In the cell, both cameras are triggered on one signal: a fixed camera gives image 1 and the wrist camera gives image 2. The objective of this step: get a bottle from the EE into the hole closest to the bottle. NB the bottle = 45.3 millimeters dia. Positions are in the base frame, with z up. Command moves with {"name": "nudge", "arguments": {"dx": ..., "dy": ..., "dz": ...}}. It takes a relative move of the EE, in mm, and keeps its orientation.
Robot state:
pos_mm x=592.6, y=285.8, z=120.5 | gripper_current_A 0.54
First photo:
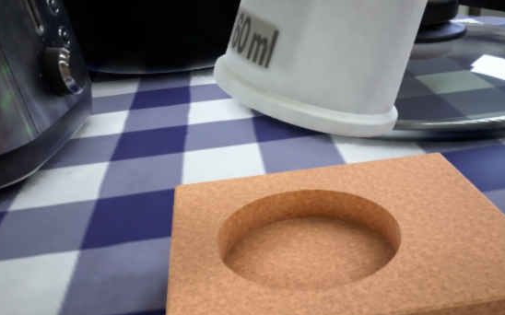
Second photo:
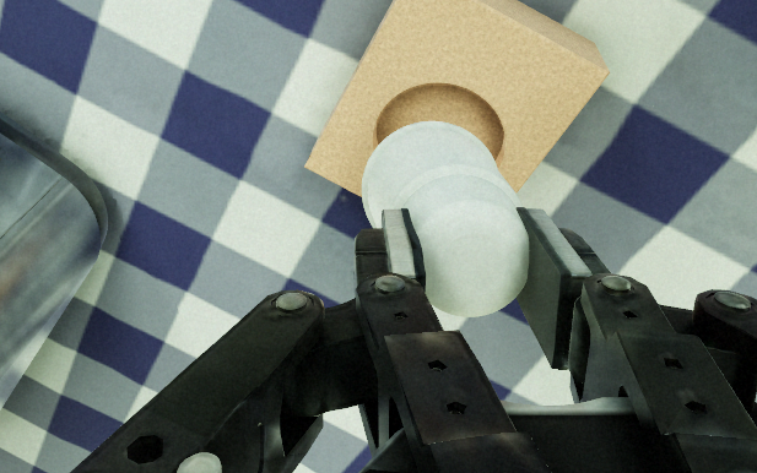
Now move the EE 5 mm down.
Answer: {"name": "nudge", "arguments": {"dx": 0.0, "dy": 0.0, "dz": -5.0}}
